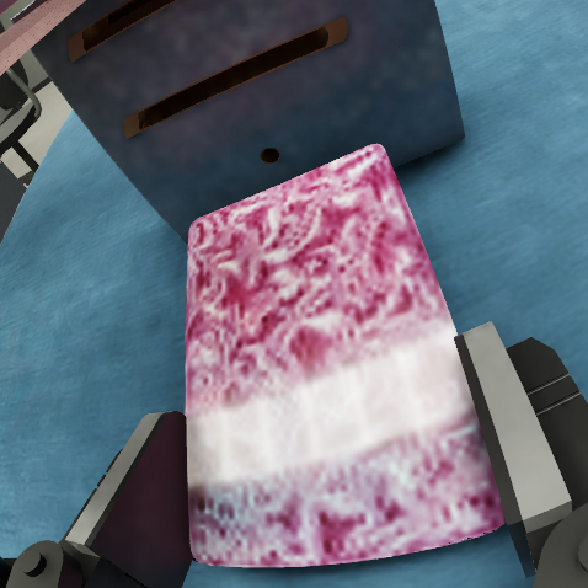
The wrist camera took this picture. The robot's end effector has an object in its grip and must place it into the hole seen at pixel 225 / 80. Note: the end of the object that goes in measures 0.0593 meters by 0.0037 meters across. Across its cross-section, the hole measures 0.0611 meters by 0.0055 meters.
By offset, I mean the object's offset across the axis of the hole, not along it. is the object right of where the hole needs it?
yes
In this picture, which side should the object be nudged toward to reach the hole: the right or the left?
It should be nudged toward the left.
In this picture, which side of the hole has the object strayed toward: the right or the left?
It has strayed toward the right.
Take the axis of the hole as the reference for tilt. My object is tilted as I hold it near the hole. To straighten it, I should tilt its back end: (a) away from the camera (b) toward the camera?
b
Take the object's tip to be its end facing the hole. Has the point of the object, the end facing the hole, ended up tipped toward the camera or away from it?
Toward the camera
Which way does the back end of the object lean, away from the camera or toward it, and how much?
Away from the camera, 5 degrees.
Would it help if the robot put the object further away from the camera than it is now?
No
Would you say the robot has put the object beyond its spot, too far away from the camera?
Yes
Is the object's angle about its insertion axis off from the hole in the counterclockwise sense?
Yes.
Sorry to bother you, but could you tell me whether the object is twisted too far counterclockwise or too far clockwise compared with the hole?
Counterclockwise
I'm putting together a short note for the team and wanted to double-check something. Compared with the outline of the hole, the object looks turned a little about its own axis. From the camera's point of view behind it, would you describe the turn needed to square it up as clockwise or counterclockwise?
Clockwise
